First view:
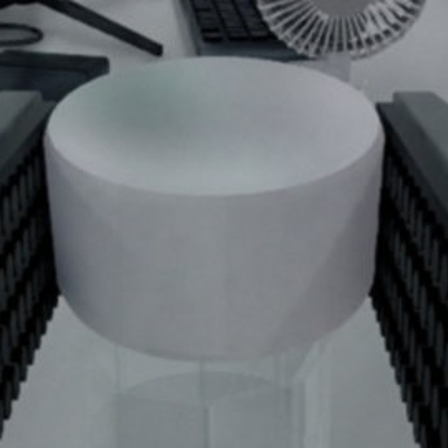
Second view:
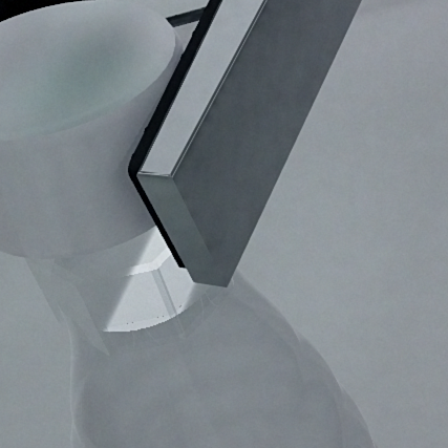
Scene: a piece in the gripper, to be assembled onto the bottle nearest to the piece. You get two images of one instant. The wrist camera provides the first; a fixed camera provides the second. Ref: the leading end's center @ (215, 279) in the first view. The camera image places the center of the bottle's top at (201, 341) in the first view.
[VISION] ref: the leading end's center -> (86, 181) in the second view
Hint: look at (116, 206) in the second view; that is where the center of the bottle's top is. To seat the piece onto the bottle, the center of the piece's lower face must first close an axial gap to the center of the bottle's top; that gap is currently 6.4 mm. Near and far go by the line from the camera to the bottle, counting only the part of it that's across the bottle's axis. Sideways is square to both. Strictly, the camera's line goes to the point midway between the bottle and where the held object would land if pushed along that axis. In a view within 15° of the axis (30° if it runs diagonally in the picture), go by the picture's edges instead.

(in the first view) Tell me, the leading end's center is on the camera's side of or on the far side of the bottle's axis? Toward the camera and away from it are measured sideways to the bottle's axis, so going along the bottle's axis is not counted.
Far side

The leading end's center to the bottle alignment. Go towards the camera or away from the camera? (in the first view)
Towards

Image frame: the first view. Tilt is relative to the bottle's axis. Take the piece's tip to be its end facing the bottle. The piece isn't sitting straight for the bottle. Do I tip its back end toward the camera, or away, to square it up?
Away

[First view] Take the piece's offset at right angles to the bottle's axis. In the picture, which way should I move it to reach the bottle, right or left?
left

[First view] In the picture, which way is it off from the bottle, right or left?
right

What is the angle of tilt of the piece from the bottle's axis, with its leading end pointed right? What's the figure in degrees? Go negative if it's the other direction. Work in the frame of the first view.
0
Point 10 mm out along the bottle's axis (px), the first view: (199, 255)
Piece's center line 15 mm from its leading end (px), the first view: (214, 150)
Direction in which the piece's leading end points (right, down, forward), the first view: [0.01, 0.83, 0.56]
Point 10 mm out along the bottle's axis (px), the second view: (93, 154)
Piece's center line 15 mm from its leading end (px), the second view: (55, 87)
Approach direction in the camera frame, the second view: [0.23, 0.70, 0.67]
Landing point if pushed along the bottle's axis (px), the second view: (101, 214)
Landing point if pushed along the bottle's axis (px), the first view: (215, 333)
